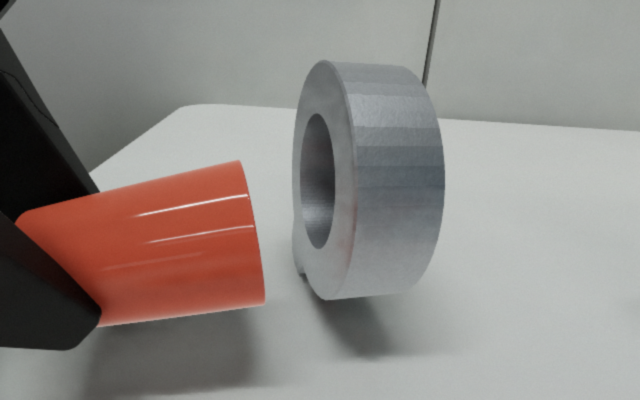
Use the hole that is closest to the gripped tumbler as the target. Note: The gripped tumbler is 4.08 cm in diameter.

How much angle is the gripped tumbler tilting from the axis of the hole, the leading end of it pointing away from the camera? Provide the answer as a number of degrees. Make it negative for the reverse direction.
-1.8

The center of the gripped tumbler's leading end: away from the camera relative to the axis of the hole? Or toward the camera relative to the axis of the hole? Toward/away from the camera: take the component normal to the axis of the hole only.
toward

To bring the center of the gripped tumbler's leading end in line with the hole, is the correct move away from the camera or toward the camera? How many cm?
away, 1.7 cm

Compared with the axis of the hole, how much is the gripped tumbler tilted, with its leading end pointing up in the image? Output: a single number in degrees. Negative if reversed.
8.0

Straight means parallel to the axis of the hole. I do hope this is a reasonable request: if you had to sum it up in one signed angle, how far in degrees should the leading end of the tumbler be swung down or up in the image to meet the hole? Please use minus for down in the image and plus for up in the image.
-8.0°

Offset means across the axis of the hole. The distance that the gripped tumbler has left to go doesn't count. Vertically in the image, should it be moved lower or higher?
Higher

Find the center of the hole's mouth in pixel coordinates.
[314, 181]

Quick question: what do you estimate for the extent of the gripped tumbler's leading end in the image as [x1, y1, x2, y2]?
[238, 159, 265, 304]

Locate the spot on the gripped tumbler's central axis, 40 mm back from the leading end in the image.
[96, 260]

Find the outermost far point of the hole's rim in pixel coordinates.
[300, 185]

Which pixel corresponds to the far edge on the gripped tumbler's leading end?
[247, 227]

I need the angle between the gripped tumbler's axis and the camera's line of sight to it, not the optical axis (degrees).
86.6°

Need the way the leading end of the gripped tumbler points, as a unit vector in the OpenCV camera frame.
[0.96, -0.17, 0.24]

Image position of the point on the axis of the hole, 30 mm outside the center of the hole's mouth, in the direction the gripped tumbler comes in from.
[223, 183]

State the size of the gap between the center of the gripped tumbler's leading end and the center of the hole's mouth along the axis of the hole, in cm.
2.3 cm

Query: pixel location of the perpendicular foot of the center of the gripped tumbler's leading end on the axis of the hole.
[244, 182]

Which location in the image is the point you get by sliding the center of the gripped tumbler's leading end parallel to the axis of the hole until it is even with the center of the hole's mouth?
[331, 227]

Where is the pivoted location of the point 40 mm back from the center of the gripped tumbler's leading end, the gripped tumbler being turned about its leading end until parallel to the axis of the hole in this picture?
[93, 239]
